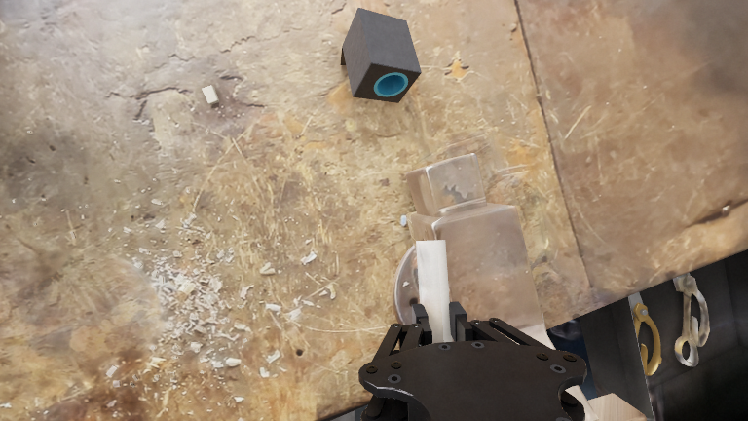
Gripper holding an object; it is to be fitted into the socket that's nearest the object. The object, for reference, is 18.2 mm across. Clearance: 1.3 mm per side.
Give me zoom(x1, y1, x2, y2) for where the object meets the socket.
zoom(240, 0, 640, 400)
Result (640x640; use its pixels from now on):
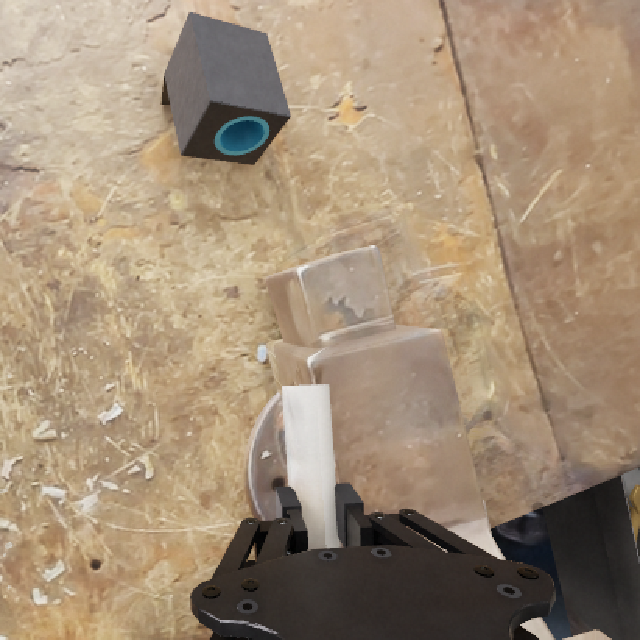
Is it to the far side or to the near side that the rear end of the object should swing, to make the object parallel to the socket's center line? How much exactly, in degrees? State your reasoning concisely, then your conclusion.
If it were straight, the object would be seen about 81° from end-on
It's seen about 92° from end-on
Its rear end leans 92 - 81 = 11° to the far side, so its leading end points to the near side
=> 11 degrees to the near side
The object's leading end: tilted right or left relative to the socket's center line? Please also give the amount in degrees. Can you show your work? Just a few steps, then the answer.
Leading end at [305, 384]
50 mm back along its center line: [313, 513]
If it were straight, that would be at [338, 516]
The difference has a component of 24.1 px left
At about 2.68 px/mm, that's 24.1 / 2.68 = 9.0 mm
Its rear end leans asin(9.0 / 50) = 10° that way, so its leading end points right
=> 10 degrees right
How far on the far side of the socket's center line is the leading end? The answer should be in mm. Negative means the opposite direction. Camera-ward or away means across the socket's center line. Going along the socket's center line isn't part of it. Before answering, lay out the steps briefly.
Leading end at [305, 384], socket at [242, 136]
Gap along the axis ≈ 118.8 mm
Pushed straight in, it lands at [242, 136]
Its miss has a component of 0.0 px to the near side
Scale that way ≈ 1.41 px/mm
Offset = 0.0 / 1.41 = 0.0 mm
=> 0.0
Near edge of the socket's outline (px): [238, 121]
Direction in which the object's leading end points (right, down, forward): [-0.05, -1.00, 0.06]
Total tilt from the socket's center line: 15 degrees
